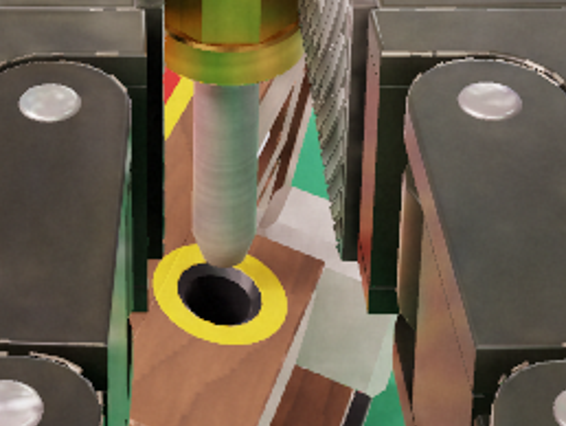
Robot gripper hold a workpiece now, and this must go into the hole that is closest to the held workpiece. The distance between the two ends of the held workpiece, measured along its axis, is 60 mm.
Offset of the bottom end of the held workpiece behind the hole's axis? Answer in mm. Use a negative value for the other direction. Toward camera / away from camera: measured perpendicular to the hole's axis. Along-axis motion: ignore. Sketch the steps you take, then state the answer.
Leading end at (223, 255), hole at (219, 292)
Gap along the axis ≈ 3.0 mm
Pushed straight in, it lands at (217, 279)
Its miss has a component of 12.4 px away from the viewer
Scale that way ≈ 7.31 px/mm
Offset = 12.4 / 7.31 = 1.7 mm
Answer: +1.7
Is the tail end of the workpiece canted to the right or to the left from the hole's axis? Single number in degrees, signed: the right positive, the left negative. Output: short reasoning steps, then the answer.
Leading end at (223, 255)
20 mm back along its center line: (226, 80)
If it were straight, that would be at (267, 90)
The difference has a component of 42.6 px to the left
At about 11.12 px/mm, that's 42.6 / 11.12 = 3.8 mm
Its tail end leans asin(3.8 / 20) = 11° that way, so its leading end points to the right
Answer: -11
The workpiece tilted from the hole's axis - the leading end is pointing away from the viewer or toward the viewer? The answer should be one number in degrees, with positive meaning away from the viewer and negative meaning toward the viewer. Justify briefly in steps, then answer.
If it were straight, the workpiece would be seen about 48° from end-on
It's seen about 50° from end-on
Its tail end leans 50 - 48 = 2° away from the viewer, so its leading end points toward the viewer
Answer: -2
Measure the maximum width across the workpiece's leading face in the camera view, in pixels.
53 px
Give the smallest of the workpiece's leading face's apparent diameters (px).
35 px
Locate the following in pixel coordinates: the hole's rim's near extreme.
(212, 319)
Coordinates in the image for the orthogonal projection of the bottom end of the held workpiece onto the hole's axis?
(226, 269)
